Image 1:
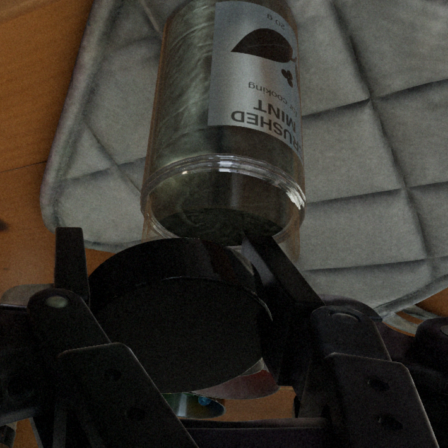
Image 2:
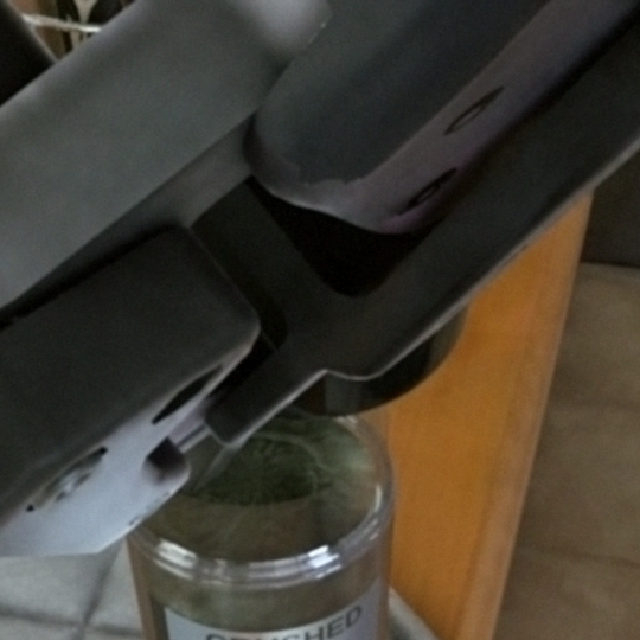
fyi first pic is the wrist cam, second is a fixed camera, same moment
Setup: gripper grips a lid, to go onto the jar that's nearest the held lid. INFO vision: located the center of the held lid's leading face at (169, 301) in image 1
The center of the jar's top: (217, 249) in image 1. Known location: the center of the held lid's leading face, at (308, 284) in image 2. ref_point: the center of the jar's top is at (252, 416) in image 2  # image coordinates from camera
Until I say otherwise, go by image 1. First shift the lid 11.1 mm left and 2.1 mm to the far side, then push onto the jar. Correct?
Not yet. That move goes the wrong way. Tilt the lid's tail end 12.2° left and 13.1° to the far side, pivoting on its leading end. Shift the lid 11.1 mm right and 2.1 mm to the far side. Then push it straight on.
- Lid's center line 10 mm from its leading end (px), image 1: (175, 334)
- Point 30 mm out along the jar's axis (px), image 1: (212, 357)
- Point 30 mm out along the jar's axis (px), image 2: (241, 235)
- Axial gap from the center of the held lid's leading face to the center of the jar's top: 17.5 mm
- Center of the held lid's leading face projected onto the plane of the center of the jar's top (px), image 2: (309, 384)
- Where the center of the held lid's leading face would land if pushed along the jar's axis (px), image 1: (175, 241)

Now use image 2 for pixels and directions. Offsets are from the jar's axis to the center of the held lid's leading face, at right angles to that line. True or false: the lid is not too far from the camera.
False

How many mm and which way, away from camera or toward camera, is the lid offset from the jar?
7.0 mm away from the camera.
